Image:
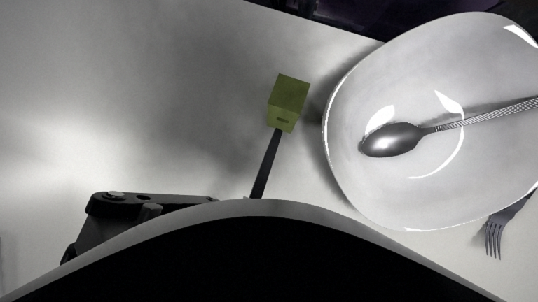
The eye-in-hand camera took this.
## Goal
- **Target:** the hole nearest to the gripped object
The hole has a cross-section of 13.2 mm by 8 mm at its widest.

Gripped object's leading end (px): [279, 129]
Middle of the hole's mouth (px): [282, 120]
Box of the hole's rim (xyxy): [276, 117, 288, 123]
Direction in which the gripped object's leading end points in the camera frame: [0.32, -0.90, 0.30]
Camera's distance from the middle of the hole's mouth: 18.4 cm
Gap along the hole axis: 1.06 cm
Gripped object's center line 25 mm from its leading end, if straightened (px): [271, 151]
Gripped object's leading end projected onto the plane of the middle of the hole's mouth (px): [282, 120]
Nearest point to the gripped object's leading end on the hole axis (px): [279, 129]
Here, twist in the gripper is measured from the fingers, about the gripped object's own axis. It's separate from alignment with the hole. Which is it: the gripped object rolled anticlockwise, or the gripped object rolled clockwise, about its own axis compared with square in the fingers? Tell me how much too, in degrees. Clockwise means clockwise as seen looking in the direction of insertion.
Unclear from this view: probably between 46° clockwise and 8° anticlockwise. A closer look or another angle would help.
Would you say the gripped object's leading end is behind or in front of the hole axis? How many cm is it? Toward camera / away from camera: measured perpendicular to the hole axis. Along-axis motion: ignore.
Unclear from this view: probably between 0.20 cm in front and 1.00 cm behind. I'd look again from closer, or from another side.
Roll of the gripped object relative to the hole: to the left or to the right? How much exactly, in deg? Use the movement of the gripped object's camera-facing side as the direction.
Unclear from this view: somewhere between 7° right and 60° right. I'd look again from closer, or from another side.
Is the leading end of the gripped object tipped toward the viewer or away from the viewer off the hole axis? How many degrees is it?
5° away
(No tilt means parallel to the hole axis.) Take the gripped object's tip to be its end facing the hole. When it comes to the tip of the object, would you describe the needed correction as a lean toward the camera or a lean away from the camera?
Toward
